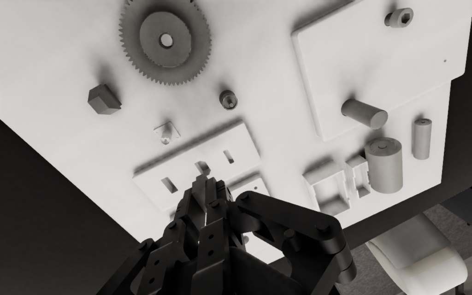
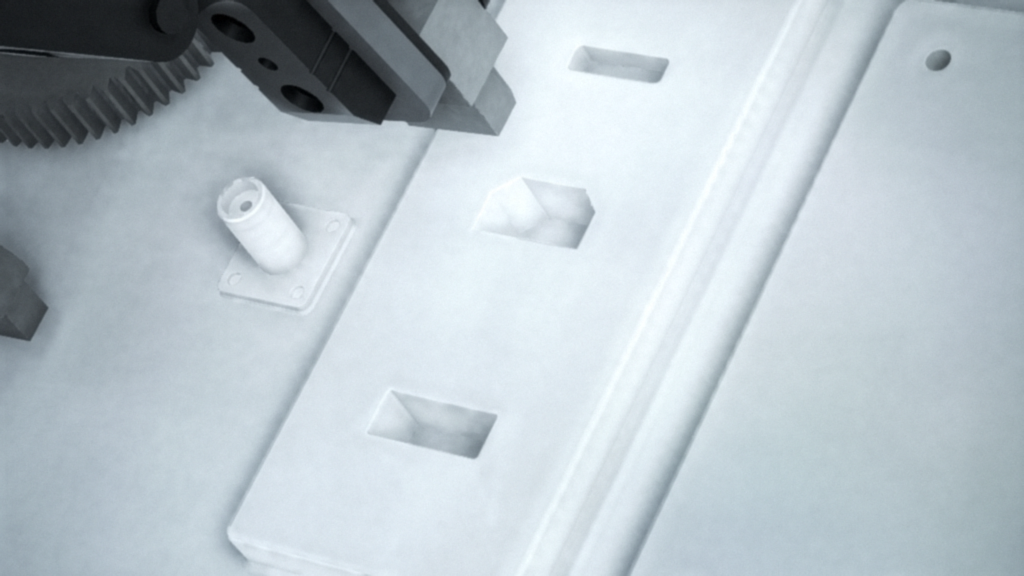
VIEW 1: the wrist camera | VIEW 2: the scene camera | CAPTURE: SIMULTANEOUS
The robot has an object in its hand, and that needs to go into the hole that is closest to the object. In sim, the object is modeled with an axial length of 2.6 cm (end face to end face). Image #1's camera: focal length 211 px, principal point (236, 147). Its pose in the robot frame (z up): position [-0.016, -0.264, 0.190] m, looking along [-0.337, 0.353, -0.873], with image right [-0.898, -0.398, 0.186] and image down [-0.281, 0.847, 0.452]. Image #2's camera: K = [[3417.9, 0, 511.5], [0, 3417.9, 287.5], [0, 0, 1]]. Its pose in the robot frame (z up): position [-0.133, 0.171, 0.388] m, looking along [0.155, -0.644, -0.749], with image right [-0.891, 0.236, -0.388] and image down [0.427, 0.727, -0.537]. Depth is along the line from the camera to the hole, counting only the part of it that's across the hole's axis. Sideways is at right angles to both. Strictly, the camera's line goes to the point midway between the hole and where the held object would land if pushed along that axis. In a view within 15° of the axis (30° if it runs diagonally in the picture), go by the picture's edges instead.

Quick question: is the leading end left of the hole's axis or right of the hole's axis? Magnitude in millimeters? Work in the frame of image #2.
Left, 0.2 mm
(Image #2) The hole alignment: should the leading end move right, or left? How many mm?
Right, 0.2 mm
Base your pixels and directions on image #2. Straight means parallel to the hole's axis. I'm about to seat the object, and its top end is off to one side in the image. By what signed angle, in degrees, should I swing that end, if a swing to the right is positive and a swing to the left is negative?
3°
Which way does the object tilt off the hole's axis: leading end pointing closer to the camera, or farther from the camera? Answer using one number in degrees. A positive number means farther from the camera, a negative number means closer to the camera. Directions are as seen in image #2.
-4
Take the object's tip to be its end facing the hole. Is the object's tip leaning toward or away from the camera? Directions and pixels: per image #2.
It's leaning toward the camera.
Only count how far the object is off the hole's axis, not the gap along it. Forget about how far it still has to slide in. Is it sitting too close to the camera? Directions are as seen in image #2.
No
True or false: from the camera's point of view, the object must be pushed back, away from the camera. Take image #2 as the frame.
False
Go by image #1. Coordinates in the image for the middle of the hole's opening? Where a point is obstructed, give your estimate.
(203, 168)
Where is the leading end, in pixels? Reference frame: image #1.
(204, 182)
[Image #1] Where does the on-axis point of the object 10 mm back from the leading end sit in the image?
(205, 188)
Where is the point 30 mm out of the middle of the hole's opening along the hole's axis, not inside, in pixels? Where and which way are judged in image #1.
(205, 187)
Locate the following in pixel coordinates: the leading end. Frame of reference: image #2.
(465, 108)
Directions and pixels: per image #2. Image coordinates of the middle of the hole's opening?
(537, 210)
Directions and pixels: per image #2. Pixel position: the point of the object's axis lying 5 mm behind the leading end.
(448, 87)
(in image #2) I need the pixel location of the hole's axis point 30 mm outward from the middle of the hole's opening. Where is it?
(455, 92)
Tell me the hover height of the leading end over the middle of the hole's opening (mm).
24.7 mm
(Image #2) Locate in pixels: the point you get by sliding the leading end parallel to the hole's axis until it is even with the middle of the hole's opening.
(531, 204)
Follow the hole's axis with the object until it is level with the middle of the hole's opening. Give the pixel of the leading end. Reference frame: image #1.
(203, 166)
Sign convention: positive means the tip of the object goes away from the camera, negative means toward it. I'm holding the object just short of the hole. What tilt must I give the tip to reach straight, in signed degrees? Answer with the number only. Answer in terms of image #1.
-5
